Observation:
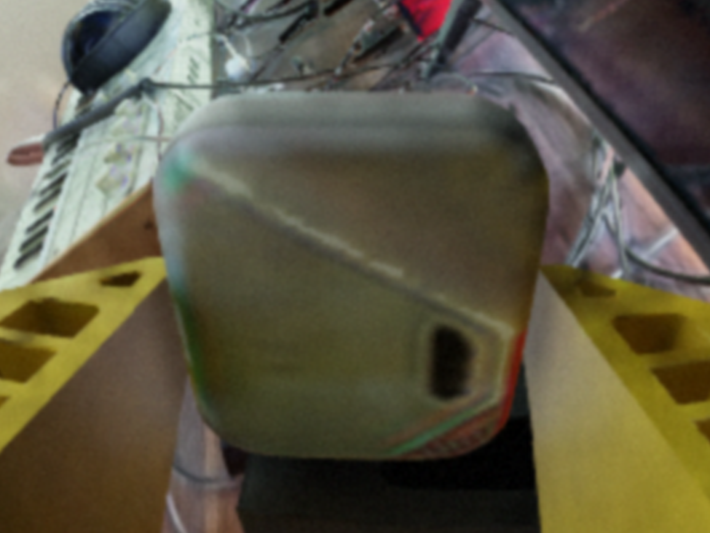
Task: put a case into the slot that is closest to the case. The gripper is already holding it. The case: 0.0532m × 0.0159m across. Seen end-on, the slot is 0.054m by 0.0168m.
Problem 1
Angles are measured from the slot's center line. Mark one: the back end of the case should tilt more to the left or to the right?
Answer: right

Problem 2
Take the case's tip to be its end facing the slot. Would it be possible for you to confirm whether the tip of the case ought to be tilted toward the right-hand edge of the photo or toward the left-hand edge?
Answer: It ought to be tilted toward the left-hand edge.

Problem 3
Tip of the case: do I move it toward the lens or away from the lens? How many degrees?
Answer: Away from the lens, 7°

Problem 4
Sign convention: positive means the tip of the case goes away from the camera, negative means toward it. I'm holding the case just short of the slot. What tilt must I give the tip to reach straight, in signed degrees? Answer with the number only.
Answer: 7

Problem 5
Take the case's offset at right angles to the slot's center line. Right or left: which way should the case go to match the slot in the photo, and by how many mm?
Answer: Right, 31.7 mm

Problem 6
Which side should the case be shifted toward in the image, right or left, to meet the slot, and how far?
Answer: Right, 31.7 mm

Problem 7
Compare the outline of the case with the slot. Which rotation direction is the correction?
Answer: Clockwise
